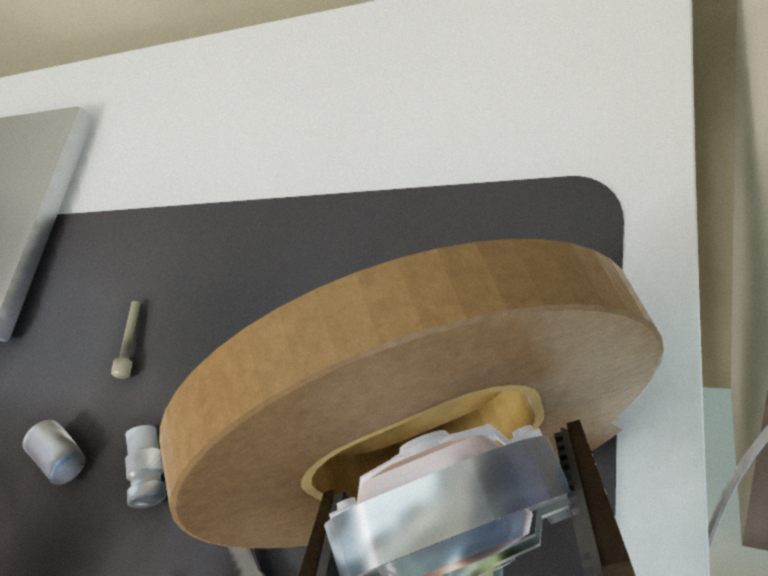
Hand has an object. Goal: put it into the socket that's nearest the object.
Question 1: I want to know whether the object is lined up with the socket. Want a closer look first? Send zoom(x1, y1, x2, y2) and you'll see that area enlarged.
zoom(230, 146, 660, 576)
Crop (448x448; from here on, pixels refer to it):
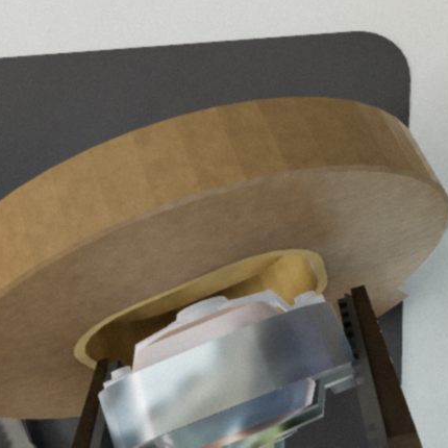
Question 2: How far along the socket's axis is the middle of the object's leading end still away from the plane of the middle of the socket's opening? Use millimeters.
1.6 mm
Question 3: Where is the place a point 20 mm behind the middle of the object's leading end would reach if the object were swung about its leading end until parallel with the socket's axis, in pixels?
(227, 381)
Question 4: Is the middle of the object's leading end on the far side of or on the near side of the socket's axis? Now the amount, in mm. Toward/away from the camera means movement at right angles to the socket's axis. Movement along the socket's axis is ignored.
15.6 mm to the near side
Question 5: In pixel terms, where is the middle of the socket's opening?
(205, 318)
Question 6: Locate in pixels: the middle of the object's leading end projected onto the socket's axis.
(207, 324)
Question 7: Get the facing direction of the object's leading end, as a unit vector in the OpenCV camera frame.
[-0.34, -0.87, 0.36]
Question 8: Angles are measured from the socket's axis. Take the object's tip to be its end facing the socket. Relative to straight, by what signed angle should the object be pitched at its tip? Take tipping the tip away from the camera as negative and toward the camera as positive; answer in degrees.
-10°
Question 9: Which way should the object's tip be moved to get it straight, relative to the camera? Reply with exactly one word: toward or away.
away
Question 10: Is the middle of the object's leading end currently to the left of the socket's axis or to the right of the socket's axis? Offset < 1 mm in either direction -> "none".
none
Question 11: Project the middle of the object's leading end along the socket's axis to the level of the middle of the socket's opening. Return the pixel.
(198, 300)
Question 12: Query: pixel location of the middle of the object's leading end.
(200, 305)
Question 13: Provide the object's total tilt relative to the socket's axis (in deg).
10
